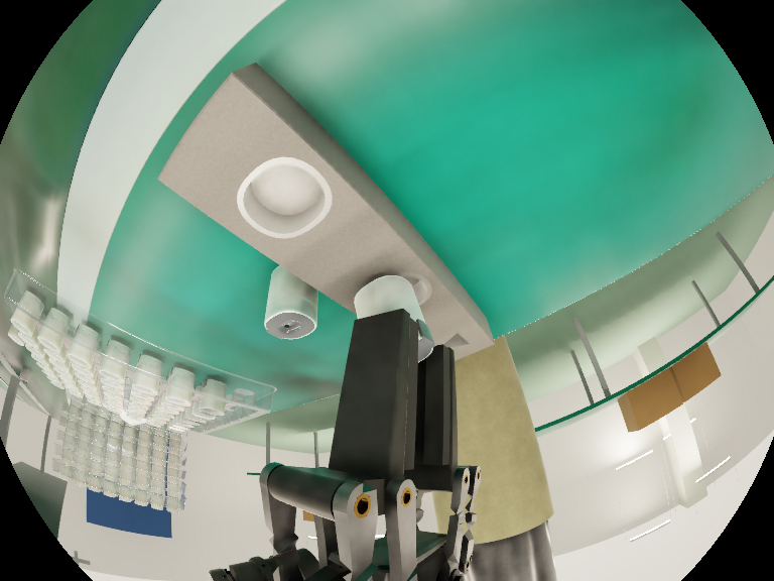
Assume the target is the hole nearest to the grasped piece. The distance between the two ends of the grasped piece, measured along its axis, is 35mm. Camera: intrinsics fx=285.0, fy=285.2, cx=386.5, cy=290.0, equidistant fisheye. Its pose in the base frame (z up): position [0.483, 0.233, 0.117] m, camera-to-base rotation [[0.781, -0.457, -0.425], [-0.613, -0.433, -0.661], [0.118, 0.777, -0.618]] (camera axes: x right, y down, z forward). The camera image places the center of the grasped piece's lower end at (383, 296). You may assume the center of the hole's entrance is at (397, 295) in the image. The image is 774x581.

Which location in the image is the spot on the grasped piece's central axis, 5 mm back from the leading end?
(386, 304)
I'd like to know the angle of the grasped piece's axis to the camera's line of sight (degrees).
50 deg
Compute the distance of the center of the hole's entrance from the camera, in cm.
15.1 cm
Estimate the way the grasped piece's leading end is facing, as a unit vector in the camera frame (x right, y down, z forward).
[-0.22, -0.72, 0.66]
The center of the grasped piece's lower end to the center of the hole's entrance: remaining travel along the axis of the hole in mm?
4.5 mm
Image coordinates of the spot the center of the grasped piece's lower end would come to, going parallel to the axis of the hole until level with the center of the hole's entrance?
(383, 289)
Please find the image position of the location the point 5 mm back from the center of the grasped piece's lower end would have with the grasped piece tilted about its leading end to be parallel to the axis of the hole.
(385, 304)
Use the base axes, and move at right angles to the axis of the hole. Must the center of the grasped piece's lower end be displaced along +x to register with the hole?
Yes
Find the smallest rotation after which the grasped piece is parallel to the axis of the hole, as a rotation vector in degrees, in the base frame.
[-1, -7, 0]
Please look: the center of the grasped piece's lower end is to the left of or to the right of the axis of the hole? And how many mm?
Left, 7.2 mm
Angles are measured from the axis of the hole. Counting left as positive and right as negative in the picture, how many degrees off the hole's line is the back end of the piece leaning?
-6°
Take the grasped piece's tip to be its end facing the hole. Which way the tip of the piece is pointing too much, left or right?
It points too much to the left.
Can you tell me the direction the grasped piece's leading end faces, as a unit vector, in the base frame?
[-0.12, 0.01, -0.99]
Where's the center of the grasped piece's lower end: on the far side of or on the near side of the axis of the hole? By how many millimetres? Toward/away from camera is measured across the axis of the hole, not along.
Near side, 6.7 mm
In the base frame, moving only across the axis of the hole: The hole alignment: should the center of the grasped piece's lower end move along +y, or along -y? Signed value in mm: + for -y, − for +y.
9.5
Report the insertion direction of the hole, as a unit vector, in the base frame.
[0.00, 0.00, -1.00]
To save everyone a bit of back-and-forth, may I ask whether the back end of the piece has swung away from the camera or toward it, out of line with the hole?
Toward
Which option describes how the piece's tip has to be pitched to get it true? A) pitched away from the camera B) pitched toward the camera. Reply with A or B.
B
